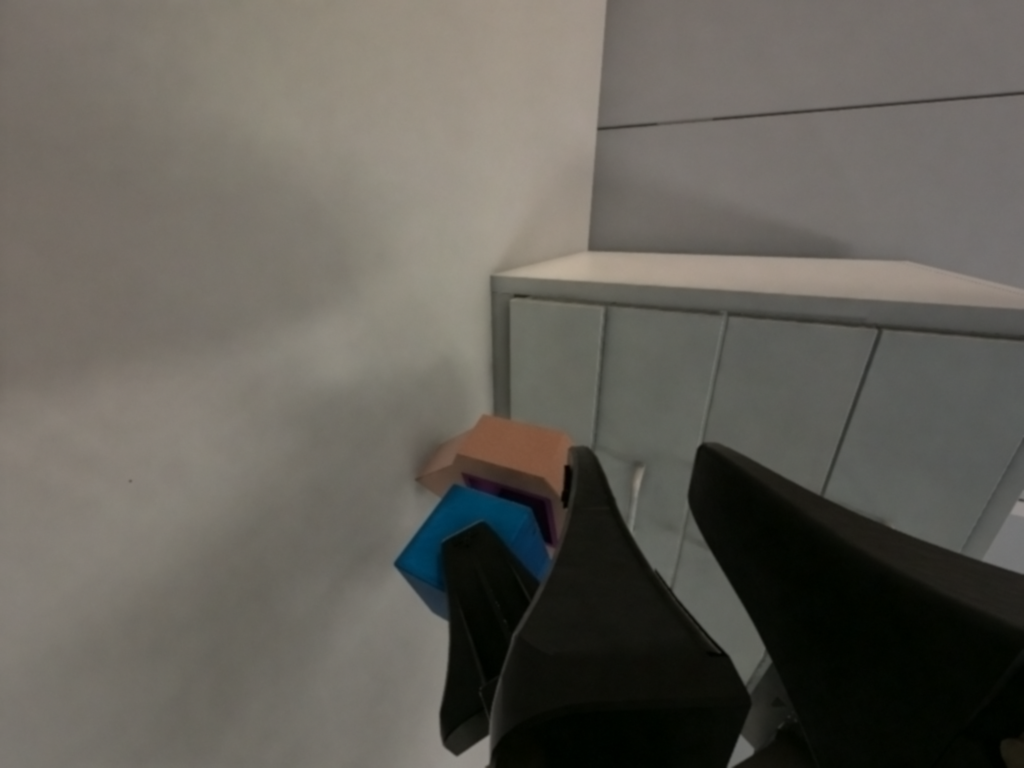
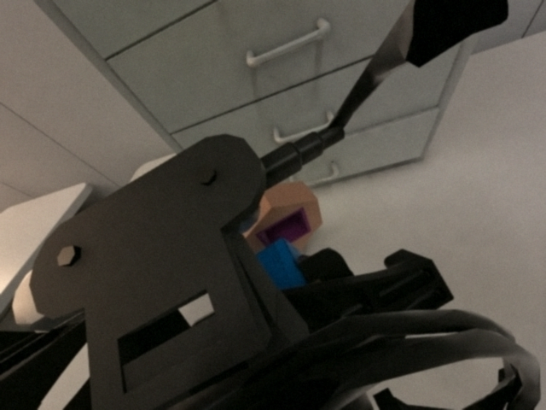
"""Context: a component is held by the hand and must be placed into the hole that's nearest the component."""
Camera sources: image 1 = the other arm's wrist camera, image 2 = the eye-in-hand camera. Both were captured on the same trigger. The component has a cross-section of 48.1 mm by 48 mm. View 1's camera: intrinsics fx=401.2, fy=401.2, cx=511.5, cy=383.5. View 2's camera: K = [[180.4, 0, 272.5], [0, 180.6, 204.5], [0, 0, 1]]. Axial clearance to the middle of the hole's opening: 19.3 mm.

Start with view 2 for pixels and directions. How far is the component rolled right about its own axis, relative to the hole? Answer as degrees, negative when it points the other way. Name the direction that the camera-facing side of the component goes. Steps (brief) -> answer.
Across its leading end, its midline runs from (252, 267) to (290, 243)
Matched to the hole, that would run from (250, 266) to (291, 244)
So it's rolled about 8° left
Answer: -8
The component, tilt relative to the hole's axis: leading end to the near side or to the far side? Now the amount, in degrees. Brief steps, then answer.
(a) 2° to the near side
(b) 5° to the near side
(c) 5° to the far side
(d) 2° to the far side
If it were straight, the component would be seen about 64° from end-on
It's seen about 69° from end-on
Its tail end leans 69 - 64 = 5° to the far side, so its leading end points to the near side
Answer: b
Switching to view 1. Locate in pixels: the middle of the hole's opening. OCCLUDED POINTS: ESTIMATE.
(511, 512)
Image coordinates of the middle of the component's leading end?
(503, 522)
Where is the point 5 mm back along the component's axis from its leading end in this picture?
(498, 530)
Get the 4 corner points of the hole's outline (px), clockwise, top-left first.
(467, 477), (544, 500), (552, 545), (484, 521)
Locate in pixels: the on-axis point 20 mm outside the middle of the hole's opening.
(496, 541)
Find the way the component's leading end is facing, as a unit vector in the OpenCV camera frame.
[0.49, -0.61, 0.62]
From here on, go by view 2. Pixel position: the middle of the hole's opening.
(286, 232)
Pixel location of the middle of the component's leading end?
(271, 255)
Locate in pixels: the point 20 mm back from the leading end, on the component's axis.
(279, 273)
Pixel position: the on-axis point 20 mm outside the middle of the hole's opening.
(294, 247)
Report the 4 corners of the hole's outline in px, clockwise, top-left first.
(259, 234), (300, 210), (308, 231), (274, 251)
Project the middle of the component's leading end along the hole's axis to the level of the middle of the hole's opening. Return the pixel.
(264, 240)
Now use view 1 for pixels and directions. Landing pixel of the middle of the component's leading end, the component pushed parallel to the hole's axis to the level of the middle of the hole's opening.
(518, 492)
